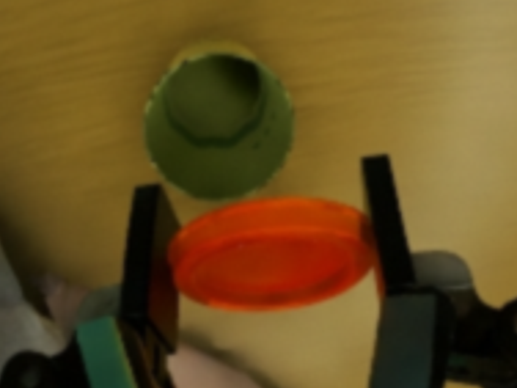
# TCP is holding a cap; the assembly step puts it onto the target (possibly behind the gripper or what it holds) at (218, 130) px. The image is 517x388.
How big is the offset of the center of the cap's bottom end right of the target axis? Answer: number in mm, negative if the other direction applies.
+14.8

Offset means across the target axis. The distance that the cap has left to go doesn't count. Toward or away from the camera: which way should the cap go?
Toward the camera

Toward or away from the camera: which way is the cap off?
Away from the camera

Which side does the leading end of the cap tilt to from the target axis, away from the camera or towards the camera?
towards

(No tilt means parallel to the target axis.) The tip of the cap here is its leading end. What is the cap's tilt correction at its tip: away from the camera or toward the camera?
The tip needs 35° away from the camera.

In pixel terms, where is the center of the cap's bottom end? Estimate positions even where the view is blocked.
[272, 250]

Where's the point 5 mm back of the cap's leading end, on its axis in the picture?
[274, 268]

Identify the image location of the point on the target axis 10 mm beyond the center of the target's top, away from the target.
[216, 141]

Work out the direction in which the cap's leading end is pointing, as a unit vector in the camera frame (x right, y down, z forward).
[-0.10, -0.88, 0.46]

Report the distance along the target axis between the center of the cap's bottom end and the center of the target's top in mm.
Hard to tell at this size: roughly 25 to 43 mm. A closer look would settle it.

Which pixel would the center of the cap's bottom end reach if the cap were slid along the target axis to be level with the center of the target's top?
[267, 191]
